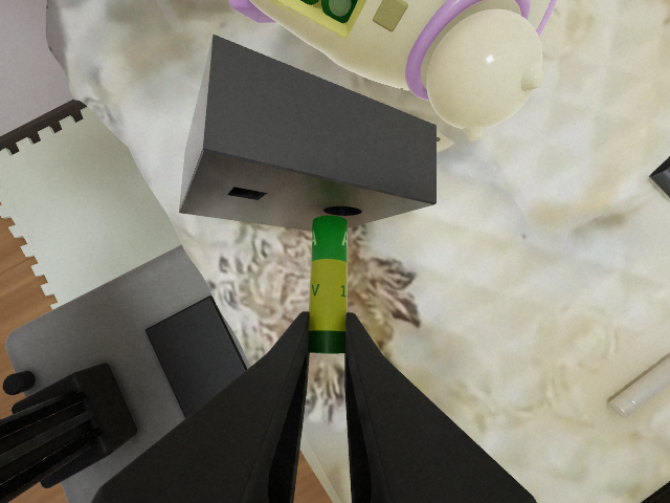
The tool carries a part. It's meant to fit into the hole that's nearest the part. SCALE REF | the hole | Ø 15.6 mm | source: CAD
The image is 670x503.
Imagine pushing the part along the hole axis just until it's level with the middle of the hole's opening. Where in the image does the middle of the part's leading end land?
(330, 209)
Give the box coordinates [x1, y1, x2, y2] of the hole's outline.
[323, 206, 362, 215]
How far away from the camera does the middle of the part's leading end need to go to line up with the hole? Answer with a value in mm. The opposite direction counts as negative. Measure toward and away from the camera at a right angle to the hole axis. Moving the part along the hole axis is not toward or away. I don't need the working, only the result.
+2
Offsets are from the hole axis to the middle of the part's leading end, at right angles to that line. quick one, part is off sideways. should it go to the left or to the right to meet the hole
to the right
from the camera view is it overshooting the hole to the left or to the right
to the left
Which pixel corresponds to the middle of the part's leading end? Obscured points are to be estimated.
(330, 219)
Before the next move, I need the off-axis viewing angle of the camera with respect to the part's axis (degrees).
67
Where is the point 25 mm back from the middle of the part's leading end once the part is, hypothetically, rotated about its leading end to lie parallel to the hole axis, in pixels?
(327, 282)
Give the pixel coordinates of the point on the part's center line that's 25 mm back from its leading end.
(328, 281)
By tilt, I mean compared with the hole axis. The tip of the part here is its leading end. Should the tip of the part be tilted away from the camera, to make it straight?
No
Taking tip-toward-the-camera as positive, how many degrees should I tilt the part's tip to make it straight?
11 degrees
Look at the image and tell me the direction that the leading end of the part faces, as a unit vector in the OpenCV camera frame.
[0.02, -0.95, 0.30]
